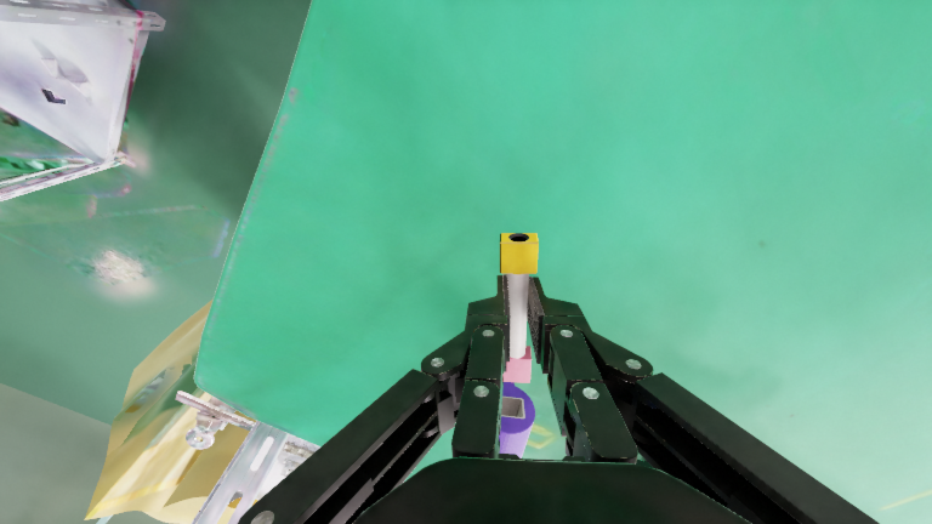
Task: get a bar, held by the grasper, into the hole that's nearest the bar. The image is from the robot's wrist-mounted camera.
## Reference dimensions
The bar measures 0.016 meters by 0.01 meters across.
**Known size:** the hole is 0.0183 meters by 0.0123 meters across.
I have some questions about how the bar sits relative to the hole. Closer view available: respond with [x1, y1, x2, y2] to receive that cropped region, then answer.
[410, 260, 590, 440]
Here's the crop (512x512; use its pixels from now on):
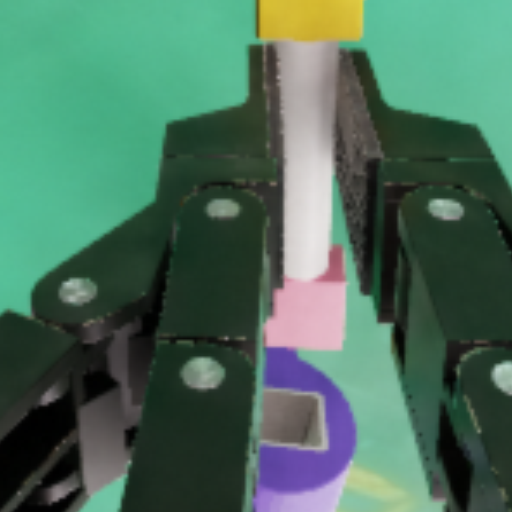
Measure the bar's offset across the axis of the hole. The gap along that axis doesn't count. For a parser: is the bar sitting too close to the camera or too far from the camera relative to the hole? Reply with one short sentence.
It is too close to the camera.
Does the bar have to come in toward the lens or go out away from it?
out
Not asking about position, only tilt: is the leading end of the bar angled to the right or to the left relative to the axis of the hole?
right
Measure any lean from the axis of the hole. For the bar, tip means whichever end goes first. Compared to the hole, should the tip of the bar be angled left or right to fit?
Left.
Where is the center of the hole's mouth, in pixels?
(276, 416)
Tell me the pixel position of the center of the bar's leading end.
(298, 329)
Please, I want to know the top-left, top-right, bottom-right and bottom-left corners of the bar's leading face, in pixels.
(257, 307), (339, 311), (342, 352), (255, 348)
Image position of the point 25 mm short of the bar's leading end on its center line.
(301, 231)
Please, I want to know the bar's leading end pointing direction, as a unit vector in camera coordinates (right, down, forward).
[0.05, 0.87, 0.49]
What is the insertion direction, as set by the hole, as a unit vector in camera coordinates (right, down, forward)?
[-0.10, 0.85, 0.51]
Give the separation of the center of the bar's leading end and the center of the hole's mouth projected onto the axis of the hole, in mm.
29.1
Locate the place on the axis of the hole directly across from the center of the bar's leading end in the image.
(300, 320)
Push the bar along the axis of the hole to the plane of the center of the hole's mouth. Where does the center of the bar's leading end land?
(274, 425)
